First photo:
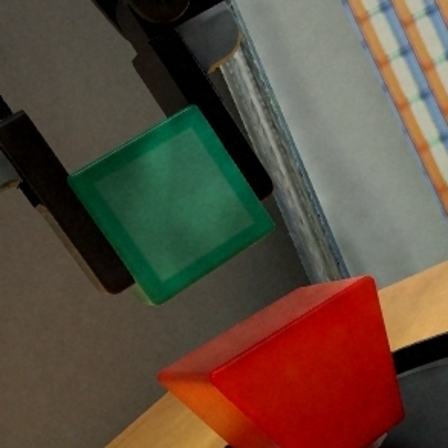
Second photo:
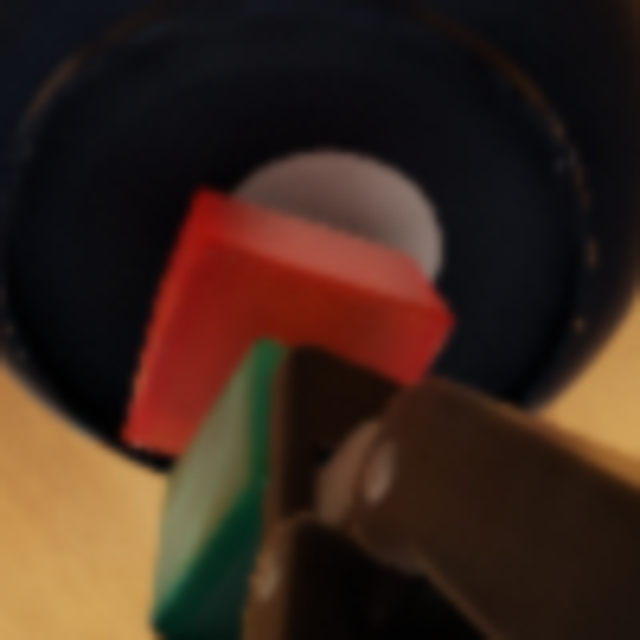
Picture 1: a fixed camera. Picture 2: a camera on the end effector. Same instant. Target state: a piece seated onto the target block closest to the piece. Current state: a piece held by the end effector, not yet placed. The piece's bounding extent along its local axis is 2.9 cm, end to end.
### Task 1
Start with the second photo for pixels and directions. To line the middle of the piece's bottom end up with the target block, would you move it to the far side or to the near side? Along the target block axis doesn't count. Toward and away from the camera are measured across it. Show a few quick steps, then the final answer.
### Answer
The second photo: leading end at (299, 447), target block at (281, 388)
The first photo: leading end at (207, 268), target block at (259, 324)
Let g be the gap along the axis, d the offset away from the second photo's camera, and s the offset to the right in the second photo
s ≈ 2.8 mm
In the second photo it looks 8.0 mm out along the axis: 0.64 g + 0.77 d - 0.01 s = 8.0
In the first photo it looks 15.6 mm out along the axis: 0.99 g + 0.09 d + 0.11 s = 15.6
Solving: g = 15.7 mm, d = -2.6 mm
Answer: Far side
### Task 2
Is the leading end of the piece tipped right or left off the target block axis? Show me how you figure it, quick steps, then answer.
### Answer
Leading end at (299, 447)
10 mm back along its center line: (300, 495)
If it were straight, that would be at (297, 499)
The difference has a component of 2.5 px right
At about 7.84 px/mm, that's 2.5 / 7.84 = 0.3 mm
Its tail end leans asin(0.3 / 10) = 2° that way, so its leading end points left
Answer: Left
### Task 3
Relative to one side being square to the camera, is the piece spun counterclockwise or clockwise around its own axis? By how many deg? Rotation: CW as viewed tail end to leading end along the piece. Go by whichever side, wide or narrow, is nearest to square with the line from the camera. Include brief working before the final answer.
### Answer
Across its leading end, its midline runs from (208, 409) to (385, 483)
Square to the camera, that would run from (197, 450) to (400, 443)
So it's rolled about 31° clockwise
Answer: Clockwise, 31°
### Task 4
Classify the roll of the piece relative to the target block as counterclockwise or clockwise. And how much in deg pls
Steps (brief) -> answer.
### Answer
Across its leading end, its midline runs from (208, 409) to (385, 483)
Matched to the target block, that would run from (202, 420) to (392, 472)
So it's rolled about 9° clockwise
Answer: Clockwise, 9°
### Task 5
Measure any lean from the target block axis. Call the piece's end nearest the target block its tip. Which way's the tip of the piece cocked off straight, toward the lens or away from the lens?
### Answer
Away
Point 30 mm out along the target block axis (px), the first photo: (188, 198)
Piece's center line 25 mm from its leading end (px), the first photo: (136, 165)
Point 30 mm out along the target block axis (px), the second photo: (275, 536)
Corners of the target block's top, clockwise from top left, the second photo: (198, 242), (456, 323), (351, 509), (120, 444)
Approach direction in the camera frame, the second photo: [0.02, -0.41, 0.91]
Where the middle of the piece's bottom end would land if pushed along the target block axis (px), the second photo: (300, 375)
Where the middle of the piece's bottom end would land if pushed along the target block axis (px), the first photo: (244, 332)
